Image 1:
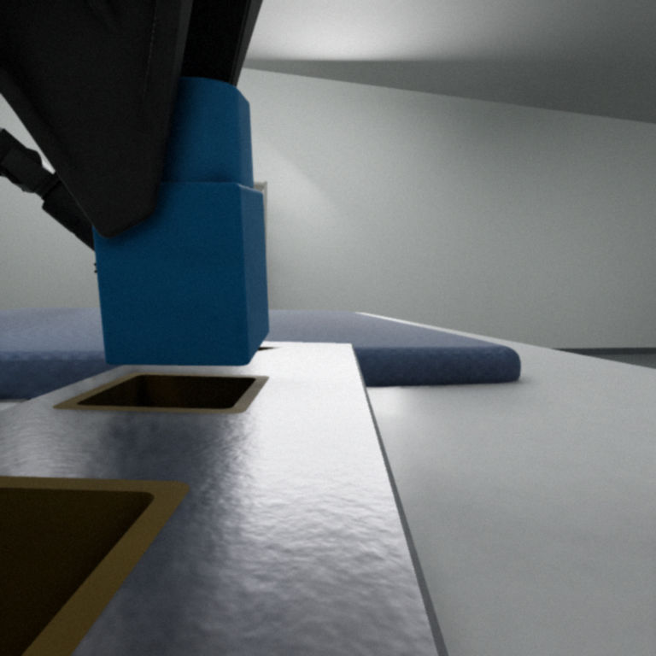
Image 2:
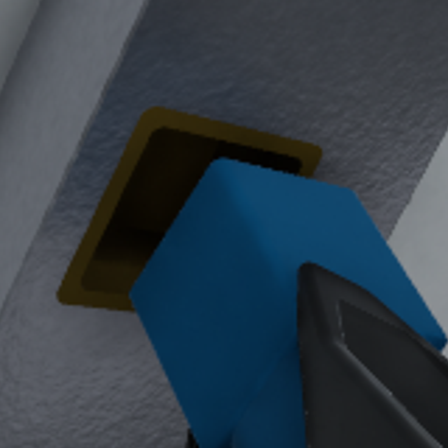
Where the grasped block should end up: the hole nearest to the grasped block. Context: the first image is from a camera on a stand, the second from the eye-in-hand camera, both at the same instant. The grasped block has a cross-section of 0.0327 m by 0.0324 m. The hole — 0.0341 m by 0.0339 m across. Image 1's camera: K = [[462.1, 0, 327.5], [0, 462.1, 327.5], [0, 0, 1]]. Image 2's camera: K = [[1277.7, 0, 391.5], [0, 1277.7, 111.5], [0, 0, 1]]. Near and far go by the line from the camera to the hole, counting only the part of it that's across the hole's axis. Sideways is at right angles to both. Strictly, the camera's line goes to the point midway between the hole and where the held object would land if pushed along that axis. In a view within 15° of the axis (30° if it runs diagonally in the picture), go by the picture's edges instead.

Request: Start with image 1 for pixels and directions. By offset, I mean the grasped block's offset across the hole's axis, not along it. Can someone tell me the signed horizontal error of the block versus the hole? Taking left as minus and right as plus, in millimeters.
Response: +4.6 mm
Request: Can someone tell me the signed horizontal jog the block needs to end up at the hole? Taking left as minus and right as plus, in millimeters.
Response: -4.6 mm
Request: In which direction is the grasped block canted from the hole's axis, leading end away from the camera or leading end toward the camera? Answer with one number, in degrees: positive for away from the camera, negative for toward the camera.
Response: 7.6
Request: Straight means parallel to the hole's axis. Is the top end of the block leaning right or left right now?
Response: Left
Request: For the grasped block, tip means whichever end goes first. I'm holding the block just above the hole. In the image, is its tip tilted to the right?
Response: Yes
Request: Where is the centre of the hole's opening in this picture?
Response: (178, 389)
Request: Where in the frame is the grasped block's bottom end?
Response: (197, 345)
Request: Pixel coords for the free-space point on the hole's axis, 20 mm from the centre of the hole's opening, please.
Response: (178, 309)
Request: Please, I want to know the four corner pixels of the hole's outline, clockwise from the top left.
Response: (72, 404), (139, 374), (257, 377), (230, 409)
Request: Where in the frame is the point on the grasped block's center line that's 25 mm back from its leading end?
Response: (190, 246)
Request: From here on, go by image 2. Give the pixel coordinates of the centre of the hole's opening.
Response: (194, 222)
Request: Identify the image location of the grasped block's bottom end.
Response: (243, 242)
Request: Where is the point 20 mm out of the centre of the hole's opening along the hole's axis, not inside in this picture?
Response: (242, 283)
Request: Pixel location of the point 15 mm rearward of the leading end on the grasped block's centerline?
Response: (275, 299)
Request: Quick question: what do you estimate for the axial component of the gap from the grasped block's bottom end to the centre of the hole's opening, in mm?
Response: 10.6 mm
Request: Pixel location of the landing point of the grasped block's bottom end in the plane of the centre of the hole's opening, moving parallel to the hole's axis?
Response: (218, 211)
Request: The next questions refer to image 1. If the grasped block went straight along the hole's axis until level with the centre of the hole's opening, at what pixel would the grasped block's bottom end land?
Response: (197, 387)
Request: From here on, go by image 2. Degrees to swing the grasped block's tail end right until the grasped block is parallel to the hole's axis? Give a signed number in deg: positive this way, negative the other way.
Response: 7.6
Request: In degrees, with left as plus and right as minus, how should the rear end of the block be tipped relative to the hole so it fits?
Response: -7.6°
